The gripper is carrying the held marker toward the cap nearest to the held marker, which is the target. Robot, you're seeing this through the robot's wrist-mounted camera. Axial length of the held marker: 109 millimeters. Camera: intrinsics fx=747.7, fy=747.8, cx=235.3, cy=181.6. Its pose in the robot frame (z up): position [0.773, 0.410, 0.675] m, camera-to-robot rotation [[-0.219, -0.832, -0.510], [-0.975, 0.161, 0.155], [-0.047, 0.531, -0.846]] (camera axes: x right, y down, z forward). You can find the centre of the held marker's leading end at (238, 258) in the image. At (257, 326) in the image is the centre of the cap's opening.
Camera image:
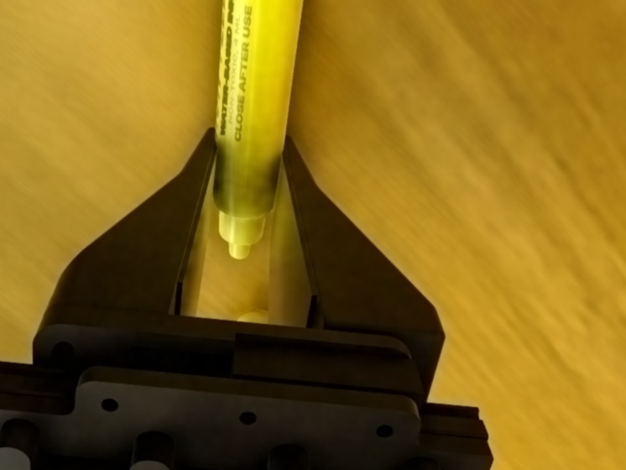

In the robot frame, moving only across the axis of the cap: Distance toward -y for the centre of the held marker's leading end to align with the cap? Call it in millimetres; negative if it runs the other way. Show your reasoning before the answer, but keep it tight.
Move to the right ≈ 7.8 mm, along [-0.30, -0.95, 0.05]
Move away from the viewer ≈ 2.2 mm, along [-0.02, -0.05, -1.00]
y: 7.8 × -0.95 + 2.2 × -0.05 = -7.5 mm
Answer: 7.5
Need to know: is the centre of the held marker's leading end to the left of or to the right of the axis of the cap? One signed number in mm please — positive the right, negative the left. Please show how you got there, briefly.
Leading end at (238, 258), cap at (257, 326)
Gap along the axis ≈ 25.7 mm
Pushed straight in, it lands at (230, 328)
Its miss has a component of 26.6 px to the left
Scale that way ≈ 3.43 px/mm
Offset = 26.6 / 3.43 = 7.8 mm
Answer: -7.8
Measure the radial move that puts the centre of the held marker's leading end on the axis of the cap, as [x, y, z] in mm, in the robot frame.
[-2.4, -7.5, -1.8]
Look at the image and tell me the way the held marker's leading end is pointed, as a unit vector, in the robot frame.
[-0.96, 0.29, -0.01]
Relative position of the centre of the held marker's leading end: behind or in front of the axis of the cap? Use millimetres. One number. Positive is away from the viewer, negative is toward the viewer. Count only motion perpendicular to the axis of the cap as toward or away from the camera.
-2.2
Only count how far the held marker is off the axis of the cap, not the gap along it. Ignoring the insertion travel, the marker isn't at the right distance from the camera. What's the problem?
It's too close to the camera.
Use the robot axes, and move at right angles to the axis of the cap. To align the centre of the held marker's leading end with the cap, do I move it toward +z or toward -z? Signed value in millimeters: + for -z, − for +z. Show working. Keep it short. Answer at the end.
Move to the right ≈ 7.8 mm, along [-0.30, -0.95, 0.05]
Move away from the viewer ≈ 2.2 mm, along [-0.02, -0.05, -1.00]
z: 7.8 × 0.05 + 2.2 × -1.0 = -1.8 mm
Answer: 1.8
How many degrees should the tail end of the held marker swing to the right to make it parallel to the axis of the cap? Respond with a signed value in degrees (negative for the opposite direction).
1
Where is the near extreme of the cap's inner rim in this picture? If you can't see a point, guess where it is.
(256, 342)
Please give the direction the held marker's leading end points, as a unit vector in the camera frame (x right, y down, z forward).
[-0.07, 0.84, 0.54]
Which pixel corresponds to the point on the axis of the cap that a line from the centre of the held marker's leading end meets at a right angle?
(267, 257)
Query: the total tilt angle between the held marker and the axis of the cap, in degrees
1
